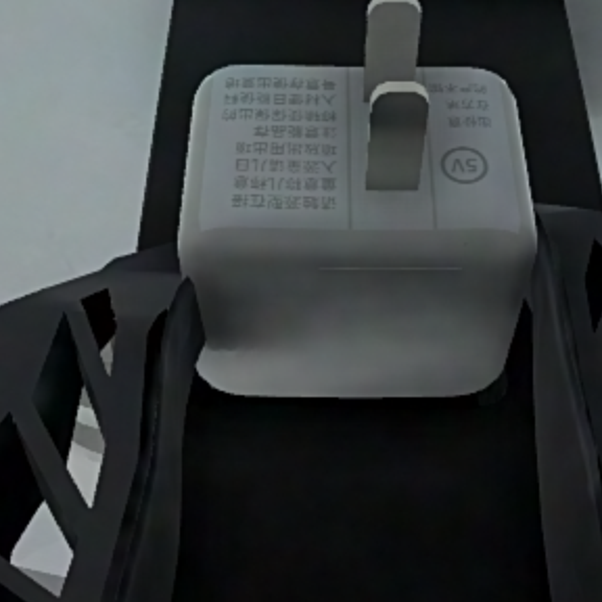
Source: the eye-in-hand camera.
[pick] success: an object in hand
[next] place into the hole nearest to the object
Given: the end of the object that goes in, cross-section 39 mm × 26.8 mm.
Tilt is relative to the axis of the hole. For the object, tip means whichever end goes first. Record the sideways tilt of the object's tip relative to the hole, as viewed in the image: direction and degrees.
Right, 3°

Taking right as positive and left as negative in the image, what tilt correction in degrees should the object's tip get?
-3°

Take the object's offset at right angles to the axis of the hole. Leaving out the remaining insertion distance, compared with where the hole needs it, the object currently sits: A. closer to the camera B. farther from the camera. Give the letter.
A

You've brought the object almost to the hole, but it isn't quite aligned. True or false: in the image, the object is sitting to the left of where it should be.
True

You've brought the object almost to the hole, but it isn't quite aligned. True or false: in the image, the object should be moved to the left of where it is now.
False

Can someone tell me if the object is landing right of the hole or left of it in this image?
It's landing left of it.
